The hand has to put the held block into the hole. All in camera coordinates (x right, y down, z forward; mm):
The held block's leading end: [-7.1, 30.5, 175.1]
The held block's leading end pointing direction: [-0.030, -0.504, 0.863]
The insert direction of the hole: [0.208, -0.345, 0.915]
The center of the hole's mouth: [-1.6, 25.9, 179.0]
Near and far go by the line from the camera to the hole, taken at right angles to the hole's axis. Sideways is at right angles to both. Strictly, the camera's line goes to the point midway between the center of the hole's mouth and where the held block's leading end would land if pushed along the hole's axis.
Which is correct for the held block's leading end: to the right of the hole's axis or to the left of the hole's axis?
left
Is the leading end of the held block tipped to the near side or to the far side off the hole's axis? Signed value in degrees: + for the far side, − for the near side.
-4
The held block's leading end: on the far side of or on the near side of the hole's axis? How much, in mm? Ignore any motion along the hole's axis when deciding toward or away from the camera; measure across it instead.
far side, 4.3 mm
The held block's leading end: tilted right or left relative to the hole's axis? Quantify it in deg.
left, 16 degrees
